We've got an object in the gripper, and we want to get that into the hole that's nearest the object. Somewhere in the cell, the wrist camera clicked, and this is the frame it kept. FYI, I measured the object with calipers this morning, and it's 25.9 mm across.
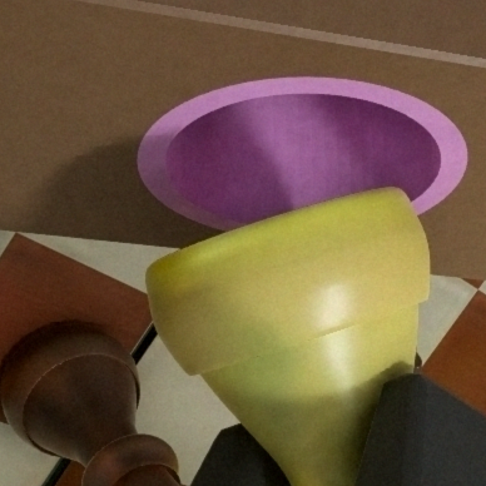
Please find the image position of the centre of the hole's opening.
(303, 168)
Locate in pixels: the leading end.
(273, 227)
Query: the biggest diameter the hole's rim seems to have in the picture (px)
277
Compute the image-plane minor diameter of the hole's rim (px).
135
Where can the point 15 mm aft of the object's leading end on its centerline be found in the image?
(324, 384)
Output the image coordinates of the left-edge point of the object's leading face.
(141, 269)
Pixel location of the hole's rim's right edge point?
(440, 167)
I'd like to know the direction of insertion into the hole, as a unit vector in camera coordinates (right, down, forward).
[-0.04, -0.95, 0.32]
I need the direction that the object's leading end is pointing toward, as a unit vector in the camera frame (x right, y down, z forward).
[-0.31, -0.95, -0.07]
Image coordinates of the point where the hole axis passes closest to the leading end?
(305, 246)
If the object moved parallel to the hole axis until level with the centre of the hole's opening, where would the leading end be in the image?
(272, 146)
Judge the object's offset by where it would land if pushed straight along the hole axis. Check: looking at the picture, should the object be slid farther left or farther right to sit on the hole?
Farther right
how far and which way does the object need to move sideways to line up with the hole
3 mm right
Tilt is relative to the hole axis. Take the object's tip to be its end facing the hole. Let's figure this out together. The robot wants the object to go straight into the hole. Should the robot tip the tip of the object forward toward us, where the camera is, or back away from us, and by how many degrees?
Back away from us, 22 degrees.
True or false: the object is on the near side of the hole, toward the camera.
True
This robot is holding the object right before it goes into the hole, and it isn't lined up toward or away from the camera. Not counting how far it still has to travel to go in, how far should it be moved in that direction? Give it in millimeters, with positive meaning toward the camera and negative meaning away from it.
-4 mm
